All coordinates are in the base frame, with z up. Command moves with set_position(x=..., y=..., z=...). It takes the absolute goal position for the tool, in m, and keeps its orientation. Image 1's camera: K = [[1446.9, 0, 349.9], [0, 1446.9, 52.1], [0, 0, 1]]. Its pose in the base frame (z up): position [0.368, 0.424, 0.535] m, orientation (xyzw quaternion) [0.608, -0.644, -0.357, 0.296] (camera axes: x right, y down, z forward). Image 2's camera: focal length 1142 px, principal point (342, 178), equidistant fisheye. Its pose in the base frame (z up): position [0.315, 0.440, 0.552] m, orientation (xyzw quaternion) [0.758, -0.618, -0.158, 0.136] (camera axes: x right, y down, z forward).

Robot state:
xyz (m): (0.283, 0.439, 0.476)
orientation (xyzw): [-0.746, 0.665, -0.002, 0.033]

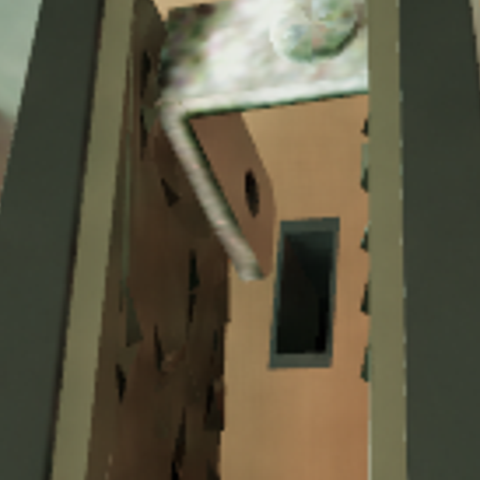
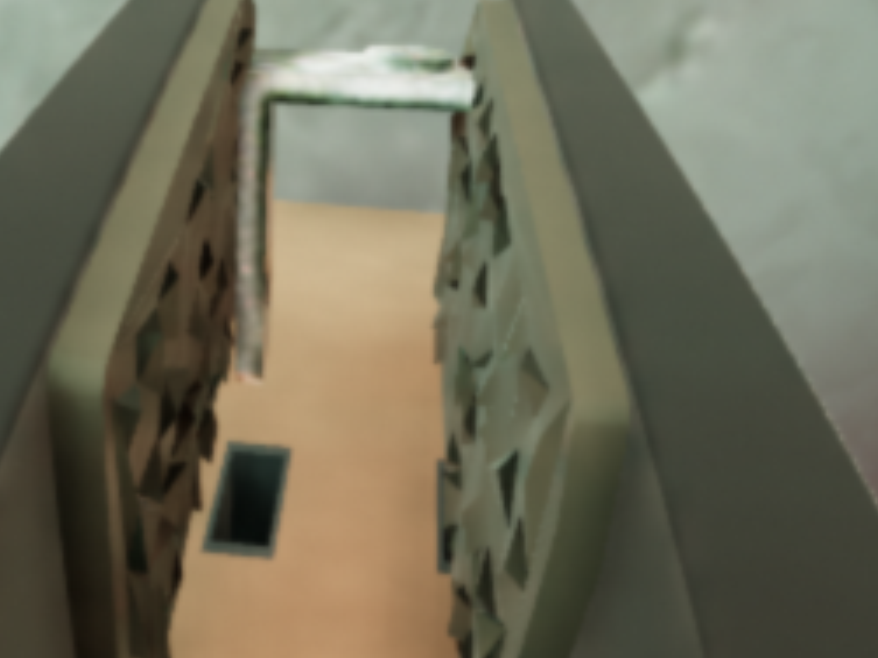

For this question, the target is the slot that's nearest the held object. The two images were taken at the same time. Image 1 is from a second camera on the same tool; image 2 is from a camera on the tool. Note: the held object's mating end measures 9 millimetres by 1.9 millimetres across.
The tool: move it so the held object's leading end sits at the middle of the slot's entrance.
set_position(x=0.268, y=0.438, z=0.473)
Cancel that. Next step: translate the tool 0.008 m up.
set_position(x=0.283, y=0.439, z=0.484)
